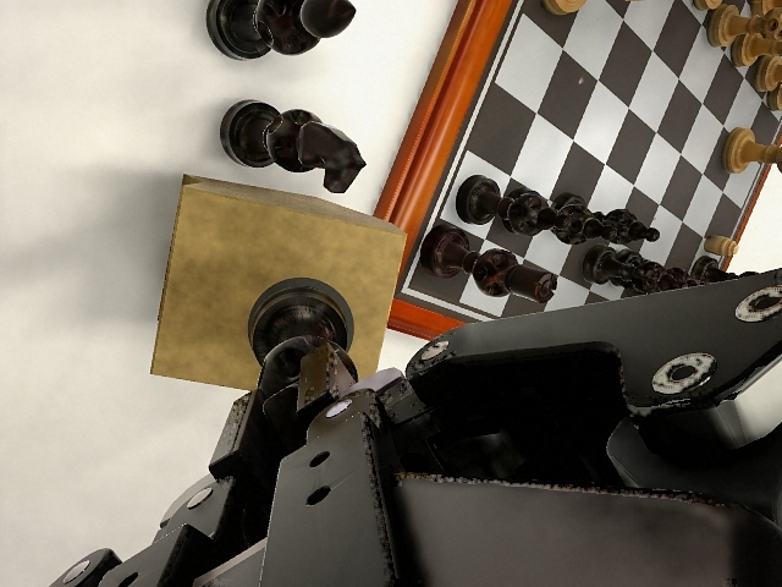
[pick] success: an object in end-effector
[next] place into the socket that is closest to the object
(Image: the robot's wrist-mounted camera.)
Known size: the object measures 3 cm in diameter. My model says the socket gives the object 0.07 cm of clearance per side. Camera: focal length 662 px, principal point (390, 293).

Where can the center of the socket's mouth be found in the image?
(301, 329)
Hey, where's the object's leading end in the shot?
(299, 331)
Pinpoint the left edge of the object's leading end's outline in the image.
(250, 333)
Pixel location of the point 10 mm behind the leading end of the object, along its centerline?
(300, 342)
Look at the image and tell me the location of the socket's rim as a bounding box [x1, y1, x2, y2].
[256, 286, 345, 371]
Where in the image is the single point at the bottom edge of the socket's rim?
(302, 371)
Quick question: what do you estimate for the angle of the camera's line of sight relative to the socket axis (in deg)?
14°
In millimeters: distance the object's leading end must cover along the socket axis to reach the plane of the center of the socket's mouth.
Unclear from nearly end-on: roughly 23 to 48 mm. A side view would help.
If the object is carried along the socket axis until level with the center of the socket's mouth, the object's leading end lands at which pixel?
(300, 312)
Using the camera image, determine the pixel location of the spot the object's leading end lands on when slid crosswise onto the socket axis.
(300, 350)
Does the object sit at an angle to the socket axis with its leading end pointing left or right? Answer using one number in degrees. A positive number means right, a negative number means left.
-2
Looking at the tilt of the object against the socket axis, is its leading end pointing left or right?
left
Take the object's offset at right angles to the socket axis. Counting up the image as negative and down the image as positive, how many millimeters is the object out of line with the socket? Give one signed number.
-6.2 mm
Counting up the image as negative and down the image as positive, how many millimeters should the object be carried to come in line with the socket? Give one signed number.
+6.2 mm
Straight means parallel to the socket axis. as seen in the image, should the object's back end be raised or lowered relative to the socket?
it should be raised.
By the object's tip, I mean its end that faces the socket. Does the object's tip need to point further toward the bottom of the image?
Yes
